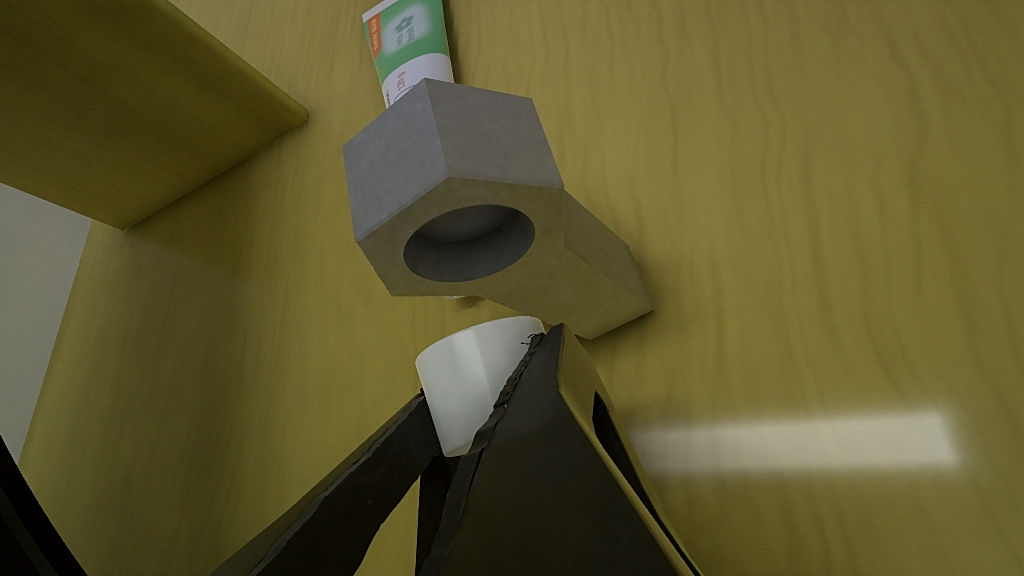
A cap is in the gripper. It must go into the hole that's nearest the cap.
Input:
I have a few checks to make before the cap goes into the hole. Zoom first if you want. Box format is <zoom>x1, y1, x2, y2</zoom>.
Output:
<zoom>310, 140, 650, 480</zoom>
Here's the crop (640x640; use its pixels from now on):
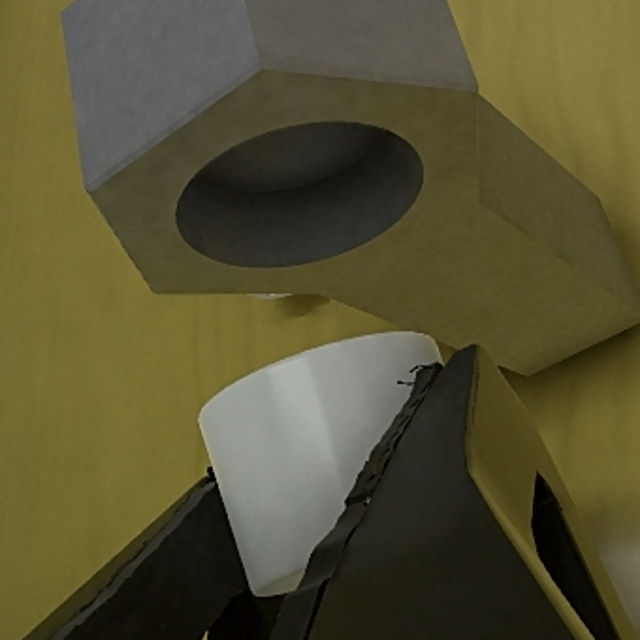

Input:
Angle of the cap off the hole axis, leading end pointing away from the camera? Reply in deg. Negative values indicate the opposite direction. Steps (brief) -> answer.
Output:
If it were straight, the cap would be seen about 67° from end-on
It's seen about 75° from end-on
Its rear end leans 75 - 67 = 8° farther from the camera, so its leading end points closer to the camera
Answer: -8

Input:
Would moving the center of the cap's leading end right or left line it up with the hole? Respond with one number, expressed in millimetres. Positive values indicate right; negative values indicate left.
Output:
2.8

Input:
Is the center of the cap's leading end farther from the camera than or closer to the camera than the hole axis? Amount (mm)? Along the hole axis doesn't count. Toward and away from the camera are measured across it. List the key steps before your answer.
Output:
Leading end at (318, 382), hole at (302, 201)
Gap along the axis ≈ 18.3 mm
Pushed straight in, it lands at (282, 233)
Its miss has a component of 25.9 px farther from the camera
Scale that way ≈ 4.89 px/mm
Offset = 25.9 / 4.89 = 5.3 mm
Answer: 5.3 mm farther

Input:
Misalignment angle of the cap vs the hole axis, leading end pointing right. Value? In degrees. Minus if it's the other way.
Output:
-4
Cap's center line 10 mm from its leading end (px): (348, 475)
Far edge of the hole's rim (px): (315, 261)
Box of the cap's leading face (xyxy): [197, 329, 435, 429]
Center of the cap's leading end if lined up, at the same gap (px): (341, 354)
